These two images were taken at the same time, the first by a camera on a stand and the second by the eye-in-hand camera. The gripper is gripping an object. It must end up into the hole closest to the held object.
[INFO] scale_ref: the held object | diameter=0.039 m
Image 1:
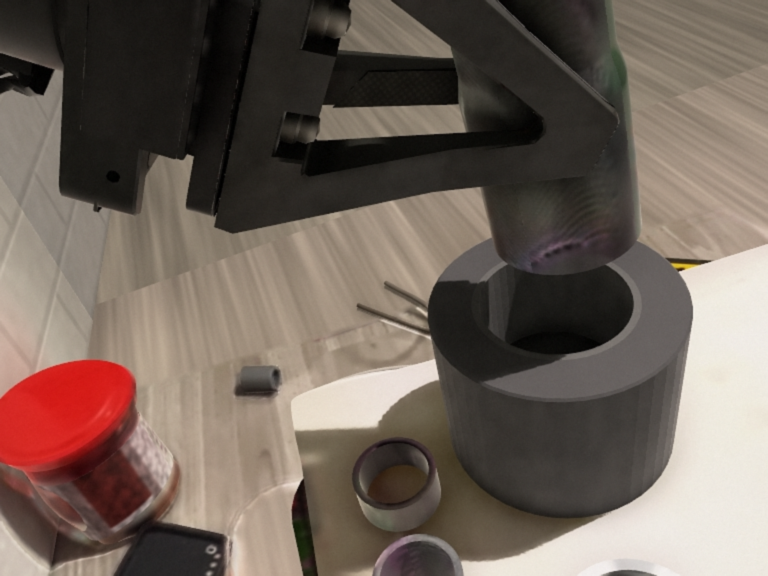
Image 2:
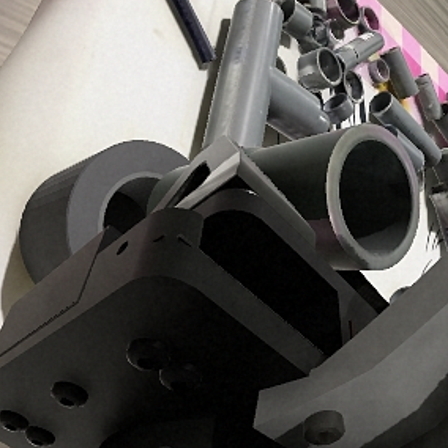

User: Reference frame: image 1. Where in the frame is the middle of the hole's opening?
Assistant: [553, 299]
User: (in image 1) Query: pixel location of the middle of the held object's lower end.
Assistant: [565, 230]
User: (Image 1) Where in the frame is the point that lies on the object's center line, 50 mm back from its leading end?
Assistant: [534, 53]
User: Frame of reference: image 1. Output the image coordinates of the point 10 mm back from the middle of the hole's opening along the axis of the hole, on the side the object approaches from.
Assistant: [553, 274]
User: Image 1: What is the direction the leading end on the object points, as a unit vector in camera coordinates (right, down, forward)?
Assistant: [0.29, 0.76, 0.58]
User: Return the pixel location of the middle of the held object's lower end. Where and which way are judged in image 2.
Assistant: [192, 216]
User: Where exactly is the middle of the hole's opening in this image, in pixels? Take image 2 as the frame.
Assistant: [151, 228]
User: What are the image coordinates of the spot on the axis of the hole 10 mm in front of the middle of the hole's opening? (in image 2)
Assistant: [164, 226]
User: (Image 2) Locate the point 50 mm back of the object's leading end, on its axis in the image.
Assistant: [277, 207]
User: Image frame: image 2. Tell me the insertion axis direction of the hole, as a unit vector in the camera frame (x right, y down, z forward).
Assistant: [-0.54, 0.11, 0.83]
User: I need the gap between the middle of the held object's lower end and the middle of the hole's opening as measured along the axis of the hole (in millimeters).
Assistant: 25.5 mm
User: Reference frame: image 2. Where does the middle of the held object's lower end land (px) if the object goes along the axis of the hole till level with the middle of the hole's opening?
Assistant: [156, 223]
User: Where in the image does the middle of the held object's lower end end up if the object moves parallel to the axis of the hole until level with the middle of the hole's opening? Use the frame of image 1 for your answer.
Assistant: [566, 300]
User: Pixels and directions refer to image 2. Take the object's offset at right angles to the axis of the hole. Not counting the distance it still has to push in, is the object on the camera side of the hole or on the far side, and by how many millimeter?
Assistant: On the far side, 2.9 mm.
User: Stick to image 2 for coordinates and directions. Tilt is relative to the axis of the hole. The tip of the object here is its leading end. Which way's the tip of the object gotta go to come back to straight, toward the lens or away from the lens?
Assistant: Toward
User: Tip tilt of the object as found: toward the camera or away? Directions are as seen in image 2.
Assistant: As found, the tip is tilted 7° away from the camera.
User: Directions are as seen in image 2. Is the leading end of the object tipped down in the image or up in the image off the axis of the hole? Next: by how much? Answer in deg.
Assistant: up, 2°
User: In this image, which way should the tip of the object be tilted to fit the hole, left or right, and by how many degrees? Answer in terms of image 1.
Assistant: Left, 7 degrees
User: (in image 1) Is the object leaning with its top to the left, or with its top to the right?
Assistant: Top to the left
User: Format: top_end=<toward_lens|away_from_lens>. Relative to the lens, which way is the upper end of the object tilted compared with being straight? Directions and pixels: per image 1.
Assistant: top_end=away_from_lens
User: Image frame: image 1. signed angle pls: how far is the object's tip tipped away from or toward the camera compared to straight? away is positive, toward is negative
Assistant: -2°
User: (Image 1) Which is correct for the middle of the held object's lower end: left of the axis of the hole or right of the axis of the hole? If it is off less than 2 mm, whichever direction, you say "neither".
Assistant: right
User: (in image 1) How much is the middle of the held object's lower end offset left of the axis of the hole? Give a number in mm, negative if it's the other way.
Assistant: -3.5
